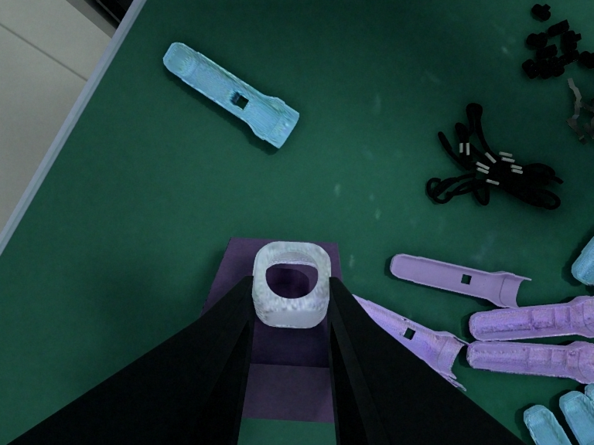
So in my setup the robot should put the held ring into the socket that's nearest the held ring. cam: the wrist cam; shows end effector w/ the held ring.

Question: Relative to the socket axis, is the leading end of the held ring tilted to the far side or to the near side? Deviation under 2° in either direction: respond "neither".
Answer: far side

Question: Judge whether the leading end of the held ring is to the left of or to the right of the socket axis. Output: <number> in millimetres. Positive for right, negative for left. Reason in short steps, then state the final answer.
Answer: Leading end at [291, 292], socket at [275, 289]
Gap along the axis ≈ 11.3 mm
Pushed straight in, it lands at [290, 314]
Its miss has a component of 16.1 px right
Scale that way ≈ 2.47 px/mm
Offset = 16.1 / 2.47 = 6.5 mm
Answer: 6.5

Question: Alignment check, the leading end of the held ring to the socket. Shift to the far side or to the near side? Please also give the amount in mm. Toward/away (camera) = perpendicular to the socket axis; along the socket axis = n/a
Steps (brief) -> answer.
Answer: Leading end at [291, 292], socket at [275, 289]
Gap along the axis ≈ 11.3 mm
Pushed straight in, it lands at [290, 314]
Its miss has a component of 25.4 px to the near side
Scale that way ≈ 1.73 px/mm
Offset = 25.4 / 1.73 = 14.7 mm
Answer: far side, 14.7 mm
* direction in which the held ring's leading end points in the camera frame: [-0.02, 0.59, 0.81]
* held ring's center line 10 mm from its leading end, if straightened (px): [292, 271]
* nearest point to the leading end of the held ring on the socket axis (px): [275, 267]
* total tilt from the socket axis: 24°
